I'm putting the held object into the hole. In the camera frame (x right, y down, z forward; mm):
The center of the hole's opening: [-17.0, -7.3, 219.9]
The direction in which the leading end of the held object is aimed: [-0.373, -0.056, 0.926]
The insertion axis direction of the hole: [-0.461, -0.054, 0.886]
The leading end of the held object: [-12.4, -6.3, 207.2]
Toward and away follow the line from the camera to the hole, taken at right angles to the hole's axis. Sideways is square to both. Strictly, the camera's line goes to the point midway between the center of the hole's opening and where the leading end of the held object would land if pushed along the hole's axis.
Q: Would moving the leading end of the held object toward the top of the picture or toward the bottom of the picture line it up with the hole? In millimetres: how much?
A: Up, 0.4 mm
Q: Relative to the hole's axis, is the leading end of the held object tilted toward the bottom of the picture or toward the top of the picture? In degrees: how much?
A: 0°
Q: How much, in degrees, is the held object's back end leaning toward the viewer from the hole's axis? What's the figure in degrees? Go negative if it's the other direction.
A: 6
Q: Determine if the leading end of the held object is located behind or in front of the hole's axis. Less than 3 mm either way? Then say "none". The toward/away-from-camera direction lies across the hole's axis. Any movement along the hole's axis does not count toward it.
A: none
